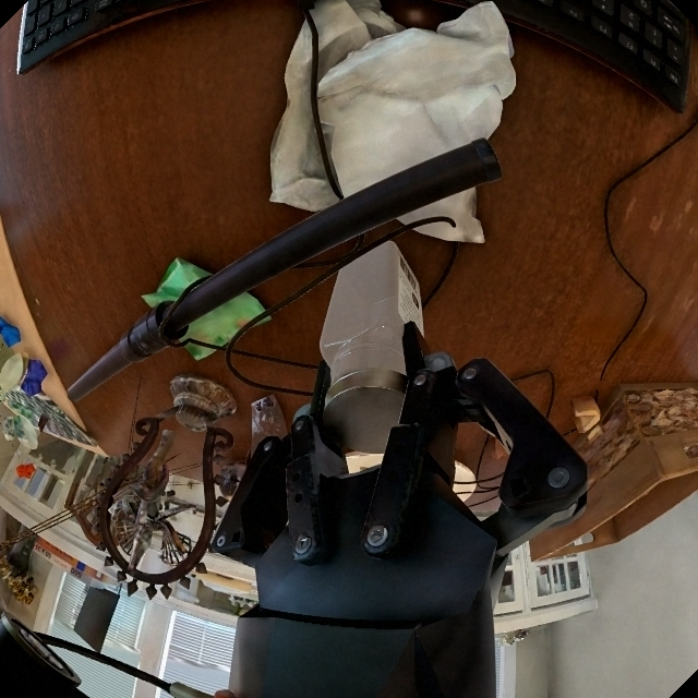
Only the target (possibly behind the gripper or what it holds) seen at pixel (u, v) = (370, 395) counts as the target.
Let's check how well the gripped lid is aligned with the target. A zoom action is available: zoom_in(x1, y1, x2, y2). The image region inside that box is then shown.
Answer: zoom_in(290, 300, 470, 480)
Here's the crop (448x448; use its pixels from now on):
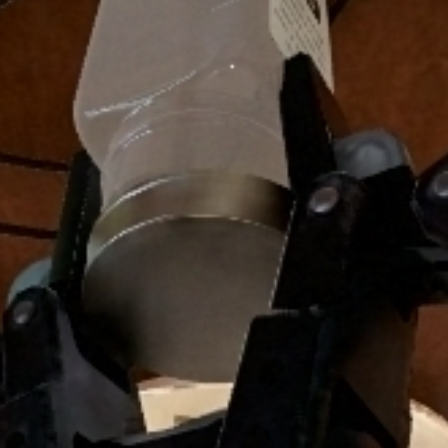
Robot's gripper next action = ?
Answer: Swing the gripped lid's rear end 6° to the far side, pivoting on its leading end. Move the gripped lid 2.6 mm left and 2.8 mm to the near side. Then guide it straight on.
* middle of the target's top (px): (200, 237)
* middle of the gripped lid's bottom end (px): (212, 264)
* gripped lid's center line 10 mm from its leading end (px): (209, 307)
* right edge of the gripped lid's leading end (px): (339, 272)
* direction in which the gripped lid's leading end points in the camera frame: [0.11, -0.59, 0.80]
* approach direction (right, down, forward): [0.09, -0.67, 0.73]
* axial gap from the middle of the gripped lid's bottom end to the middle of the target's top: 3.9 mm
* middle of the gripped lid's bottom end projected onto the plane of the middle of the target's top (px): (213, 247)
